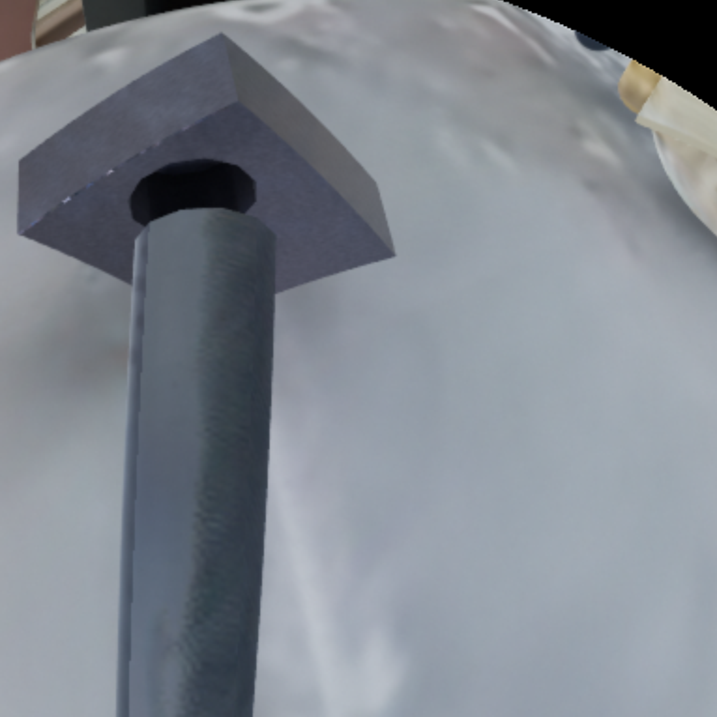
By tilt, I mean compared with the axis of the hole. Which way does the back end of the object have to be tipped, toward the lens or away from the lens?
Toward the lens
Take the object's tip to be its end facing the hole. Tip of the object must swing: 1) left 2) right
1
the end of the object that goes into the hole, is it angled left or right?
right
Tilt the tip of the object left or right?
Left
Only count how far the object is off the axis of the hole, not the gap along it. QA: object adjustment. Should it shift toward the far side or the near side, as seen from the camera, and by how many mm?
Far side, 19 mm
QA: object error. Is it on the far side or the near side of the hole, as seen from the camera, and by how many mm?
Near side, 19 mm
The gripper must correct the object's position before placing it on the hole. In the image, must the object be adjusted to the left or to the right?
To the left
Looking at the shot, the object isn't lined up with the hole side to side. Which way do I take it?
Left
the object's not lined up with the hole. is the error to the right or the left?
to the right
